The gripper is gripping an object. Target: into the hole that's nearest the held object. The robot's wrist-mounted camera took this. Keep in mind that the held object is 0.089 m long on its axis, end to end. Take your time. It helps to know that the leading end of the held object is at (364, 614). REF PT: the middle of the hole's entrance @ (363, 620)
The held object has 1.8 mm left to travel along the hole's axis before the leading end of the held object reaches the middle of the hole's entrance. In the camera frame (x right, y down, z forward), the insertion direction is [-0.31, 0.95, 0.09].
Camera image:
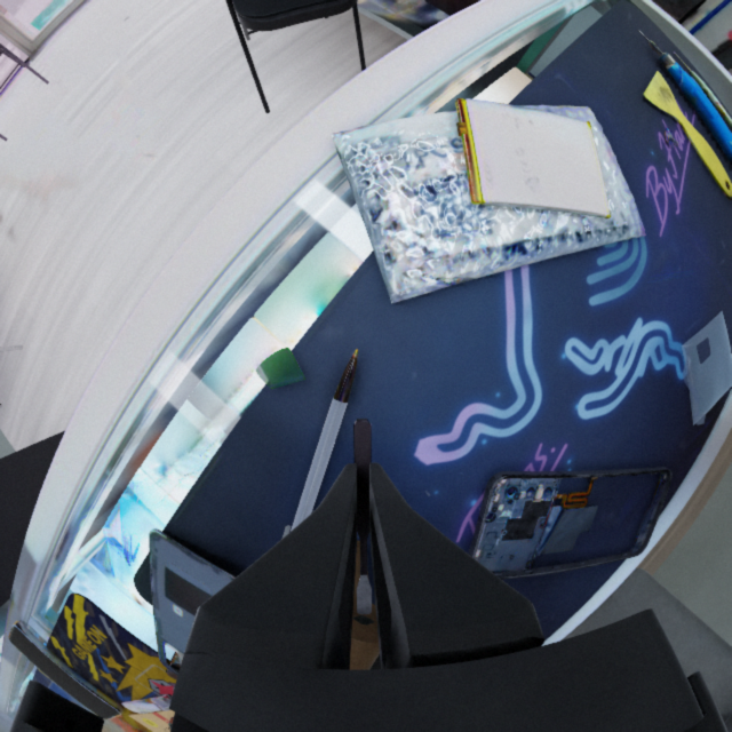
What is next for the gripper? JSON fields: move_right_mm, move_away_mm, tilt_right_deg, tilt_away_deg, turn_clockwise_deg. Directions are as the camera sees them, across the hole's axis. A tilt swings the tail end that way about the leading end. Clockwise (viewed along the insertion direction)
{"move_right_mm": 0.9, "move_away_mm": -1.9, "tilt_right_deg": 16, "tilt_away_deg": 10, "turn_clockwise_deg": 0}

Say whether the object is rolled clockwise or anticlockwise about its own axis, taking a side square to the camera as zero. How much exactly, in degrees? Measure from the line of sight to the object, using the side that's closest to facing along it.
Hard to tell from this view: probably between 11° clockwise and 17° anticlockwise. A closer look or another angle would help.

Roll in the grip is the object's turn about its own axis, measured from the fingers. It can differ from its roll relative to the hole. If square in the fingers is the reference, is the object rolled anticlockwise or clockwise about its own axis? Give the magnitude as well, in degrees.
Can't tell exactly from this view: probably between 7° clockwise and 21° anticlockwise. I'd look again from closer, or from another side.
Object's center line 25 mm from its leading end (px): (363, 574)
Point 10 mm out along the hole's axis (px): (371, 605)
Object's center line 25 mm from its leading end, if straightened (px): (384, 573)
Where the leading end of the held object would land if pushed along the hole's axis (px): (363, 616)
